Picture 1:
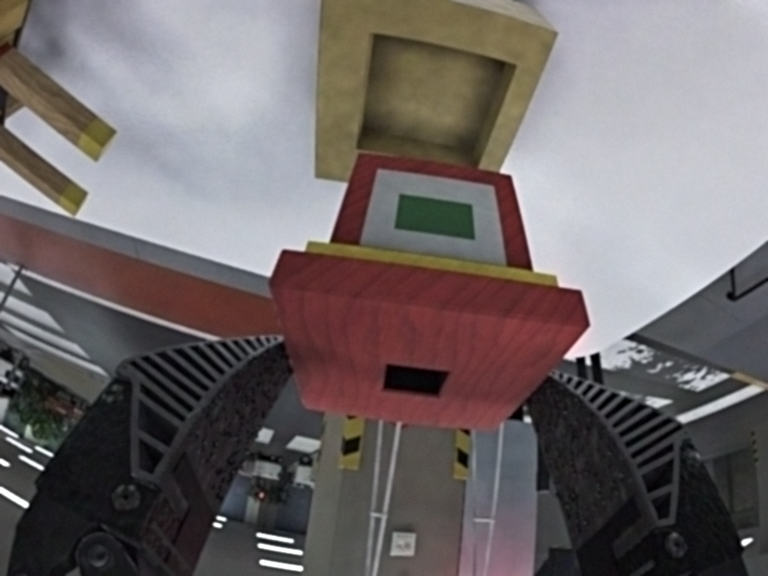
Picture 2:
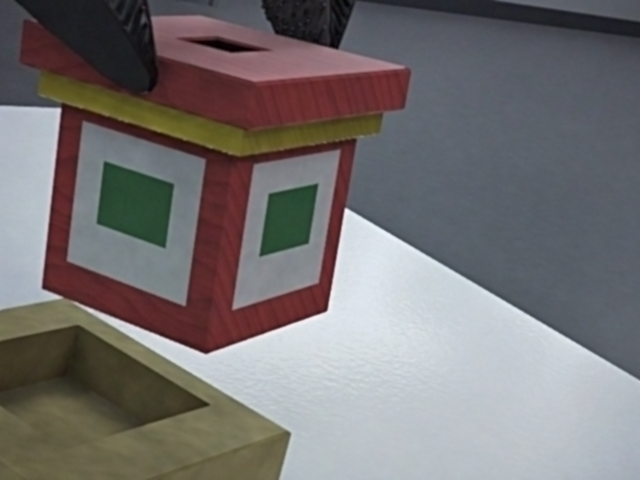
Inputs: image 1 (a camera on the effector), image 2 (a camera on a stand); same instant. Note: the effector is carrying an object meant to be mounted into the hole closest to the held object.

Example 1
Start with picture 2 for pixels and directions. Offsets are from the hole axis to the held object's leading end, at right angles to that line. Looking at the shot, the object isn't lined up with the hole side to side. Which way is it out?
Right

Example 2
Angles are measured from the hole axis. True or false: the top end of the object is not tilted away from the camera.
False

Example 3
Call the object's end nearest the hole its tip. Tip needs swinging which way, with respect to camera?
Away from the camera.

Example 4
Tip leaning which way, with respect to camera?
Toward the camera.

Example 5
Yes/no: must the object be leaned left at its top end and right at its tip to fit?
no

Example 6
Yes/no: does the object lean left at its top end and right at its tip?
yes

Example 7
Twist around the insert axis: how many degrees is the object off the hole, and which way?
4°, counterclockwise

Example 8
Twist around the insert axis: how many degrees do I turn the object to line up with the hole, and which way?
4°, clockwise

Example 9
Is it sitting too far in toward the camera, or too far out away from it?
Too far in toward the camera

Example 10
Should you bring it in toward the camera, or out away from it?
Out away from it
